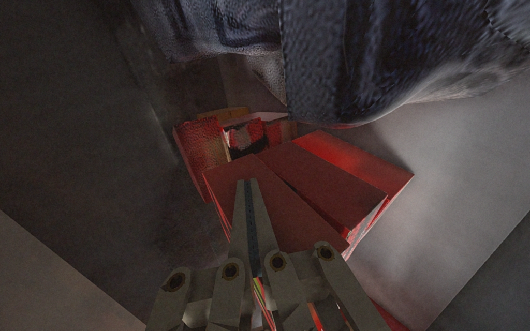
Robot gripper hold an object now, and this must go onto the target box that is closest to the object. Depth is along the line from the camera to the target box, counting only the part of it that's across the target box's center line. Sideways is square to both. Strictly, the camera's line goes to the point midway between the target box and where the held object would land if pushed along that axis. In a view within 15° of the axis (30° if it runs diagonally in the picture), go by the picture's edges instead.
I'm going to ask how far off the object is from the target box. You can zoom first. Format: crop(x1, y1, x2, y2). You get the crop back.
crop(200, 81, 450, 331)
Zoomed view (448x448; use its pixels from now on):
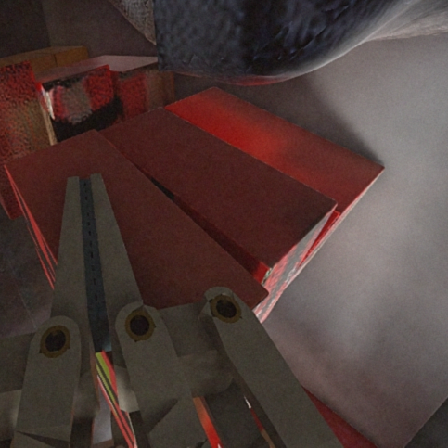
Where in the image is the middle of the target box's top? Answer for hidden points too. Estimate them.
(153, 250)
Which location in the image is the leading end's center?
(151, 253)
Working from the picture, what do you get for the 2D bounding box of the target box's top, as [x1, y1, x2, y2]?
[95, 131, 272, 376]
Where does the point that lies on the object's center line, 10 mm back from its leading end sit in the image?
(138, 262)
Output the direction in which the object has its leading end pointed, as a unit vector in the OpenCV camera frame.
[0.84, -0.37, 0.41]
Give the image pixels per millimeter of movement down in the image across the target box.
1.7
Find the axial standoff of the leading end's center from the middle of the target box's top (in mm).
5 mm
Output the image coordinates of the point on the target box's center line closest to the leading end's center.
(148, 254)
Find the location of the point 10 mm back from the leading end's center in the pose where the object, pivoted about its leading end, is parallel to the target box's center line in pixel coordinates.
(139, 262)
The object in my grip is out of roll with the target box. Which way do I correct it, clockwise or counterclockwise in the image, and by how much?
Counterclockwise, by 2°.
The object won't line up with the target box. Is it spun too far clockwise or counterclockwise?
It's spun 2° too far clockwise.
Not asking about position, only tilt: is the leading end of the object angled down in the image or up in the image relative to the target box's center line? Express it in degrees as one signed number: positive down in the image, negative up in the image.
2
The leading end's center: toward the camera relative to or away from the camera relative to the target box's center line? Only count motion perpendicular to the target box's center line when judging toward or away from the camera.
Toward
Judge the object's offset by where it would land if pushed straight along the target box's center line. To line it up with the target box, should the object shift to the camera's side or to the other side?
the other side
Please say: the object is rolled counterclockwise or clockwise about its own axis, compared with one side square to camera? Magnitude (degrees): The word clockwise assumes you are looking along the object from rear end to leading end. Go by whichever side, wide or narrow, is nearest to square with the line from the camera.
Counterclockwise, 24°
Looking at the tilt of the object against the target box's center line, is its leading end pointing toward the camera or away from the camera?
Toward
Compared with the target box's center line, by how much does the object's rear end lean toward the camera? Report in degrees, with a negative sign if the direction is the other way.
-3
